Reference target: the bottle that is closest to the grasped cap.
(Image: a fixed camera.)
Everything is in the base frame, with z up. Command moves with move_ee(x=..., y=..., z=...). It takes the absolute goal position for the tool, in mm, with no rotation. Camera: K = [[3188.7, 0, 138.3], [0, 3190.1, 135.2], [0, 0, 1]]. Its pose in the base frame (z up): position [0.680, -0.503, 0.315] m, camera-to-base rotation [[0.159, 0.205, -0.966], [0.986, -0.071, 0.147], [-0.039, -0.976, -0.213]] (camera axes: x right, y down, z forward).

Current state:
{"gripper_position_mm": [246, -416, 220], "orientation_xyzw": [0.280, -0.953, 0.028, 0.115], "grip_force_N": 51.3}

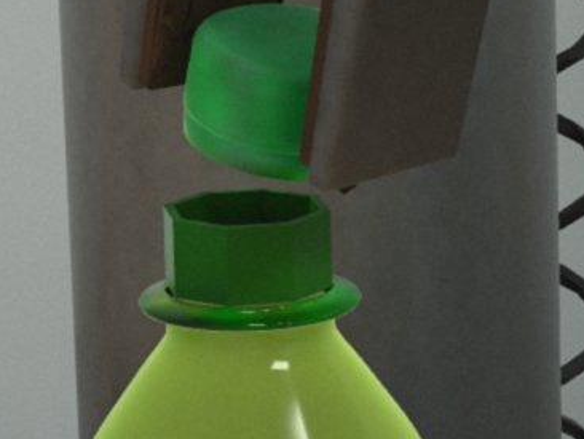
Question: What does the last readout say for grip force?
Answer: 51.3 N
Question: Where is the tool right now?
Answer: [246, -416, 220]
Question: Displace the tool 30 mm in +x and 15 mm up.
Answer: move_ee(x=276, y=-416, z=235)
